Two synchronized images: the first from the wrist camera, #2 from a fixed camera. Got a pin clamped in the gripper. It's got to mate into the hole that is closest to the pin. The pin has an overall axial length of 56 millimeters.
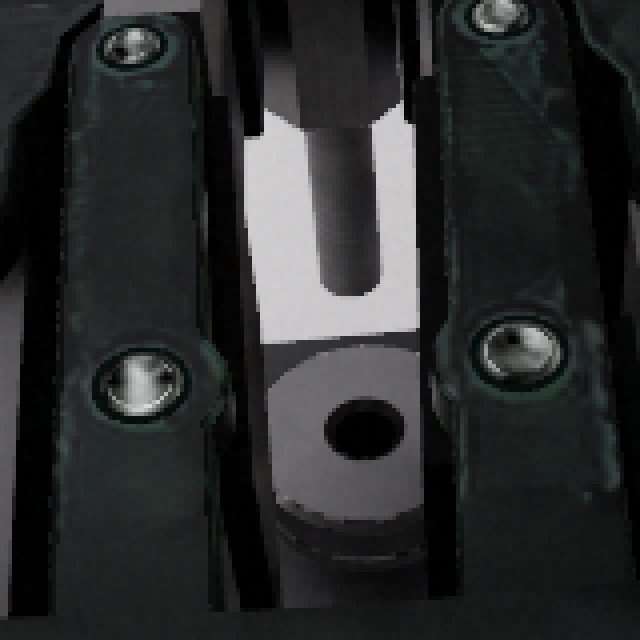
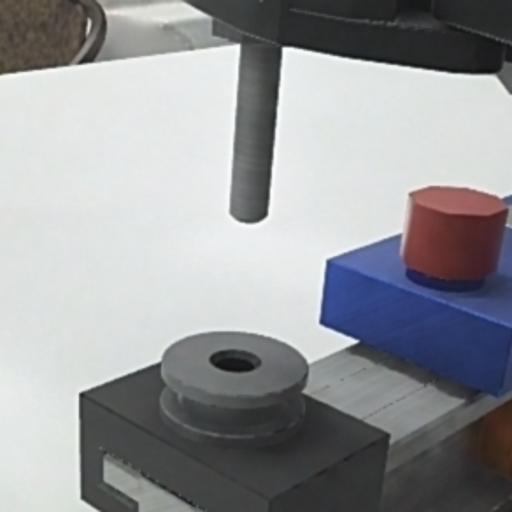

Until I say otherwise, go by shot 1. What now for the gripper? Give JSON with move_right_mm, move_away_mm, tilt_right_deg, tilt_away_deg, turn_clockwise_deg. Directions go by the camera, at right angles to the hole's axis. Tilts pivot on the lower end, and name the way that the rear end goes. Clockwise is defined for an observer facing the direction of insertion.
{"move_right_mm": -0.1, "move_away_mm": 0.5, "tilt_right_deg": 0, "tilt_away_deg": 0, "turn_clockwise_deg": 0}
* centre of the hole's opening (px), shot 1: (364, 429)
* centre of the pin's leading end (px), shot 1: (351, 280)
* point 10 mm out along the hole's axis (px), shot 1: (358, 369)
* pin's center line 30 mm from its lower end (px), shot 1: (330, 40)
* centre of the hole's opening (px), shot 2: (235, 360)
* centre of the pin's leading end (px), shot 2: (248, 219)
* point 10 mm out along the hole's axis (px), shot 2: (239, 303)
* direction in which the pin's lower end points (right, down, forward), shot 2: [-0.06, 0.87, 0.49]
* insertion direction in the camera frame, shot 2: [-0.05, 0.87, 0.49]
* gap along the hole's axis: 23.9 mm
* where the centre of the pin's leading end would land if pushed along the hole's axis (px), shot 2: (237, 361)
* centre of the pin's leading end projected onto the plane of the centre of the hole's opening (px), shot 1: (365, 432)

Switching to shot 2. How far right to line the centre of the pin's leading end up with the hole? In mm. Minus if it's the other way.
-0.4
